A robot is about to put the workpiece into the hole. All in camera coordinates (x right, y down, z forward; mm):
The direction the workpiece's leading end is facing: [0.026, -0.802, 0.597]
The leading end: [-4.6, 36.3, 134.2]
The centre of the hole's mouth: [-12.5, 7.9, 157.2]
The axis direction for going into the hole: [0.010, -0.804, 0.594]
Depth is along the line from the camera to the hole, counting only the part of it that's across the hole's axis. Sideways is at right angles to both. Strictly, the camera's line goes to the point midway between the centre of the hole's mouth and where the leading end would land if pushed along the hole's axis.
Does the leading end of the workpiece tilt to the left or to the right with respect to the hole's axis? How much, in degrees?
1° right
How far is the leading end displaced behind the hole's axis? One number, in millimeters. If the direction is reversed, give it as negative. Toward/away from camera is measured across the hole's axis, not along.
-2
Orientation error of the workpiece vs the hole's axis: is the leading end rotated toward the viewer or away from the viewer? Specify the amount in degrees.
0°
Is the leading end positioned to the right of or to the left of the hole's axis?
right
